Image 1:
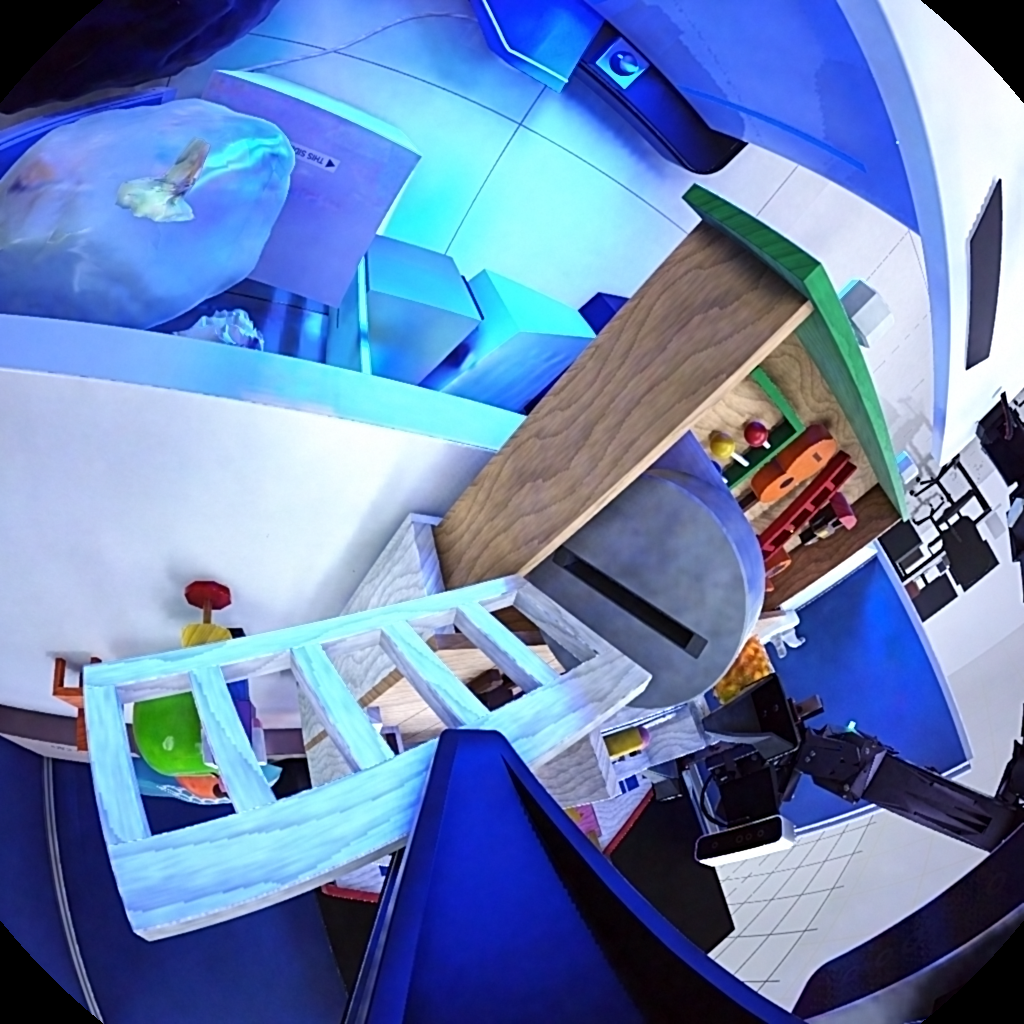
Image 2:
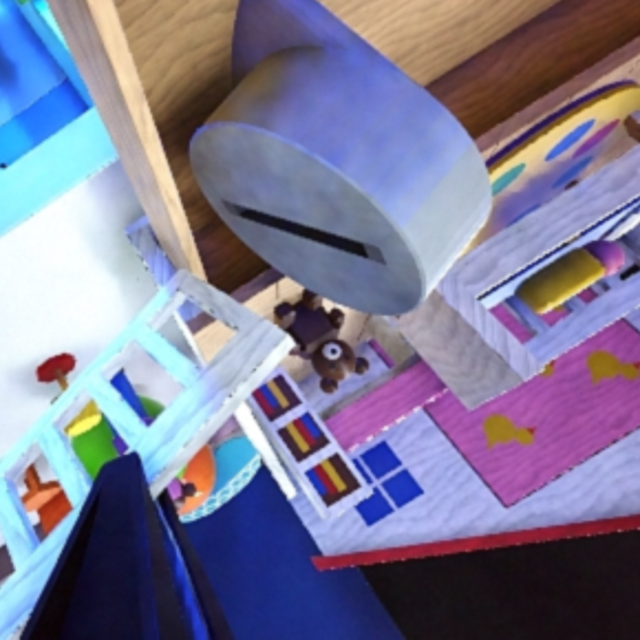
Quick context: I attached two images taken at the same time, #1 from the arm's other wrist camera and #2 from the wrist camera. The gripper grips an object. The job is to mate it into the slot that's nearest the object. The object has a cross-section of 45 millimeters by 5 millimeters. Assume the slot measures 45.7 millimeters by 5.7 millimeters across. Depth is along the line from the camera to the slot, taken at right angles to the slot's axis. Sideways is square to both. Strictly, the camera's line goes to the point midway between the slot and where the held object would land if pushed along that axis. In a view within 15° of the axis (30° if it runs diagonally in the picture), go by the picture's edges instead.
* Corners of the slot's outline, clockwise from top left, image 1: [569, 551], [694, 633], [684, 649], [563, 567]
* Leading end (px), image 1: [576, 628]
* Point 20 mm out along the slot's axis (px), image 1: [589, 619]
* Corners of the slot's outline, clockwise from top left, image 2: [231, 203], [362, 243], [369, 258], [239, 216]
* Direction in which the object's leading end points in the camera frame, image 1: [0.70, -0.08, 0.71]
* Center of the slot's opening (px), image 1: [625, 598]
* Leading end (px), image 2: [232, 301]
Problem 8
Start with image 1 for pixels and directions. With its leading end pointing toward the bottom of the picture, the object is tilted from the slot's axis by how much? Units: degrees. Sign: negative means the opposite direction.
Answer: 3
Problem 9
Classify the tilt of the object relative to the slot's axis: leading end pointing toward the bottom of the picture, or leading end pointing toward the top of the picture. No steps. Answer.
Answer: Down
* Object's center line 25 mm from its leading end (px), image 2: [167, 370]
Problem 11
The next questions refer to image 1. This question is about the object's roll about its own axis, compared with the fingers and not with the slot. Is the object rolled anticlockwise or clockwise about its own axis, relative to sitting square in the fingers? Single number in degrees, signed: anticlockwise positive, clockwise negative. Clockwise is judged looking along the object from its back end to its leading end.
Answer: 2
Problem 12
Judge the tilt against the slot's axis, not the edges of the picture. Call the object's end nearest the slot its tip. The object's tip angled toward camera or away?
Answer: toward
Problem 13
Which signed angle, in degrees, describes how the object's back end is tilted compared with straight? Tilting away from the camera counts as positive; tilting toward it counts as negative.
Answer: +2°
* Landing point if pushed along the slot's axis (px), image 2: [293, 228]
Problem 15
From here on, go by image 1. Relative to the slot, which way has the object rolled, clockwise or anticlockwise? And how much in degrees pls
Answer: 1 degree anticlockwise
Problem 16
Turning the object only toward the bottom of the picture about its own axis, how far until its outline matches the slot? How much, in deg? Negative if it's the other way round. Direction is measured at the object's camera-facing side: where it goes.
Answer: 1
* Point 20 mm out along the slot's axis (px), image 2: [246, 282]
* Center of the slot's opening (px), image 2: [292, 227]
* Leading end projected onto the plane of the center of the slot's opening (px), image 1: [625, 599]
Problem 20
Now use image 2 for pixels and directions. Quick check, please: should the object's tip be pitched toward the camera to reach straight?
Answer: No
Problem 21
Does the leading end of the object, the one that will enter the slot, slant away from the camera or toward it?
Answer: toward
